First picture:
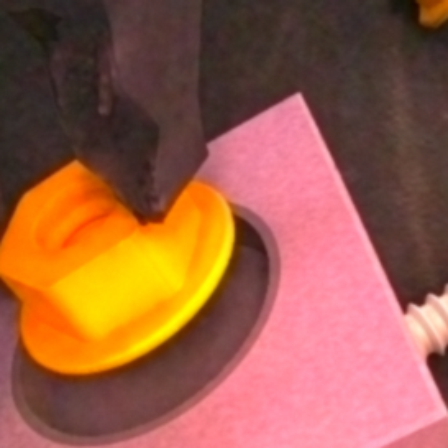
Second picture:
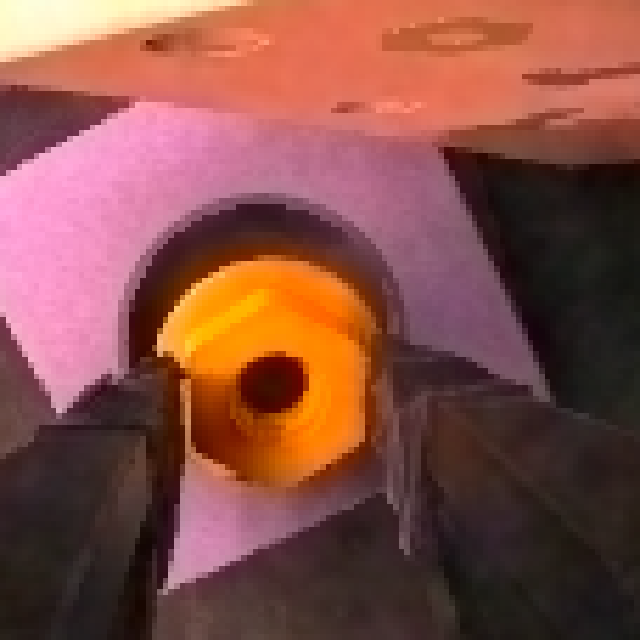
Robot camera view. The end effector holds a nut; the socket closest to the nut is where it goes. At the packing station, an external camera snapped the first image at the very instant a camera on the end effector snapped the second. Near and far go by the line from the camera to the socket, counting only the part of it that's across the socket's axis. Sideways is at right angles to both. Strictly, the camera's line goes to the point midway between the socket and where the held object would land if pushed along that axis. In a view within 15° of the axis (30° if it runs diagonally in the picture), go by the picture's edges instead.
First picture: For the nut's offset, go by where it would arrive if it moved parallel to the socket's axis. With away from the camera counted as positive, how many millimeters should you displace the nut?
-4 mm
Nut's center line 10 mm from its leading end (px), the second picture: (275, 393)
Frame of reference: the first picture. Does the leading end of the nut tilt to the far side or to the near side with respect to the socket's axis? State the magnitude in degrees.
2° to the near side
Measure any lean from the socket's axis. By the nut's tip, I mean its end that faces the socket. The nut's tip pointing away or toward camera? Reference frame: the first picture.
toward
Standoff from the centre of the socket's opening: 3 mm
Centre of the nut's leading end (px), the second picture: (271, 372)
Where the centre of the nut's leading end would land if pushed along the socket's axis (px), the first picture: (140, 293)
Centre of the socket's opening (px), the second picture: (262, 340)
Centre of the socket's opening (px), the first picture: (139, 314)
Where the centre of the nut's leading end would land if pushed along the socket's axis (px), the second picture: (270, 366)
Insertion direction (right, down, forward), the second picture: [0.01, -0.18, 0.98]
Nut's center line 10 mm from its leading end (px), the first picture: (87, 227)
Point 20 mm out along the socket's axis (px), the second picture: (267, 377)
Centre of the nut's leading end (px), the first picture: (128, 278)
